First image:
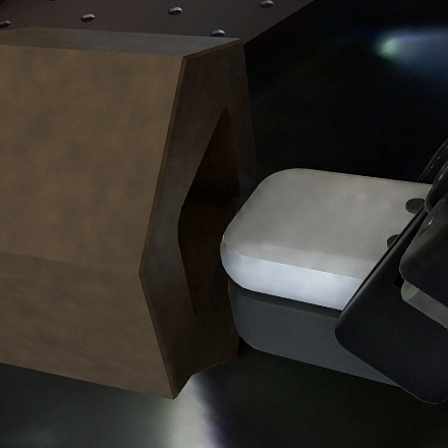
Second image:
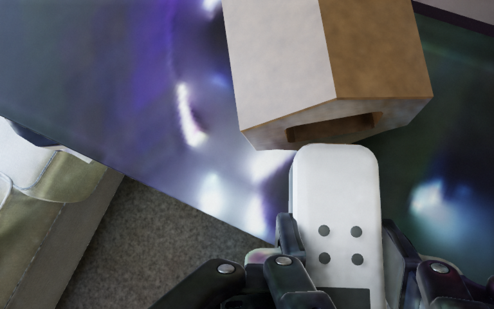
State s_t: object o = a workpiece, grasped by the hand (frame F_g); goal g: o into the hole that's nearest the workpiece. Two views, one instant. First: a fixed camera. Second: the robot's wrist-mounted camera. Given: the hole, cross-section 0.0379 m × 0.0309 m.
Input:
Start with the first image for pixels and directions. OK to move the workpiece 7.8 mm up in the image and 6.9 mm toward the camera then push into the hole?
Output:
Not yet. Swing the workpiece's rear end 11 deg away from the camera, pivoting on its leading end. Twist it 9 deg counterclockwise, as seen from its rear end. Then make that move, and push it straight in.
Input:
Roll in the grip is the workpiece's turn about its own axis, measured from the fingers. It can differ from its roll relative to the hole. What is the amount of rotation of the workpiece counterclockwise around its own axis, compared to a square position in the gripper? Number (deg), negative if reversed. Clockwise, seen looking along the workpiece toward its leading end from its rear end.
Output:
0
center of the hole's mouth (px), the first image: [212, 209]
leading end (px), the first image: [247, 250]
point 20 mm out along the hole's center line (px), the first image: [304, 221]
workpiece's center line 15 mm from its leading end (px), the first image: [311, 262]
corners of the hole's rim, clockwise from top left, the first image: [227, 98], [241, 197], [196, 323], [174, 224]
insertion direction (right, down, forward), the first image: [-0.94, -0.10, 0.33]
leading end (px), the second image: [330, 150]
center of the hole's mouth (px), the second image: [331, 128]
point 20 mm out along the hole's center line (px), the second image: [340, 176]
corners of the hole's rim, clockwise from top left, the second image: [283, 127], [385, 109], [373, 128], [288, 143]
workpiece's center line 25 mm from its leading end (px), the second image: [332, 208]
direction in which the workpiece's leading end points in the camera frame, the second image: [0.03, -0.96, 0.29]
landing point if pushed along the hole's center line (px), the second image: [327, 134]
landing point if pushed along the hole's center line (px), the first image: [215, 245]
